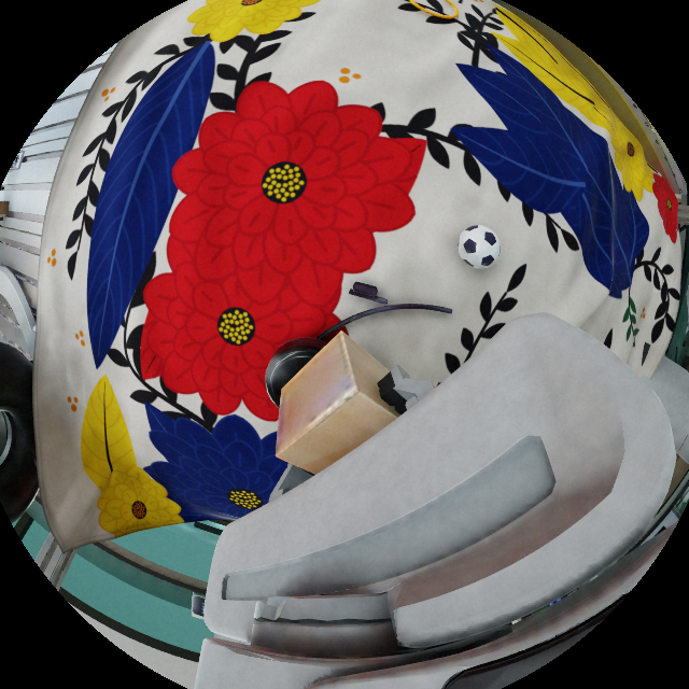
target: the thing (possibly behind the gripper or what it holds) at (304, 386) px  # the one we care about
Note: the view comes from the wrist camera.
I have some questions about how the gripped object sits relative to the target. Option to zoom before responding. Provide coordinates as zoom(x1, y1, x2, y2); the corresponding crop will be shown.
zoom(180, 250, 460, 530)
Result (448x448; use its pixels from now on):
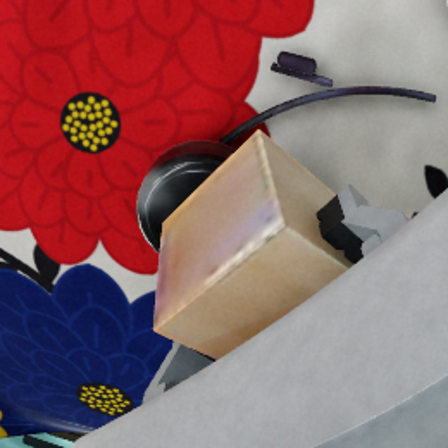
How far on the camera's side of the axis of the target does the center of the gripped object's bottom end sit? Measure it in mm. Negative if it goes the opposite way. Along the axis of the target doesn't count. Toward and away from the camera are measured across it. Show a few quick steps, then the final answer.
Leading end at (259, 216), target at (199, 219)
Gap along the axis ≈ 11.7 mm
Pushed straight on, it lands at (257, 203)
Its miss has a component of 14.1 px closer to the camera
Scale that way ≈ 1.92 px/mm
Offset = 14.1 / 1.92 = 7.3 mm
Final answer: 7.3
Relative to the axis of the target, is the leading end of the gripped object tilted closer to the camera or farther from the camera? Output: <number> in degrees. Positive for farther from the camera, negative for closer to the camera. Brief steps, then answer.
If it were straight, the gripped object would be seen about 30° from end-on
It's seen about 38° from end-on
Its back end leans 38 - 30 = 8° farther from the camera, so its leading end points closer to the camera
Final answer: -8
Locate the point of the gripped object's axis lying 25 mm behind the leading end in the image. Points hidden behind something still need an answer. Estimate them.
(267, 255)
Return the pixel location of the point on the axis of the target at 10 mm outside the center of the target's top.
(198, 230)
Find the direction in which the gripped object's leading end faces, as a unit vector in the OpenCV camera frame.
[-0.13, -0.48, 0.87]
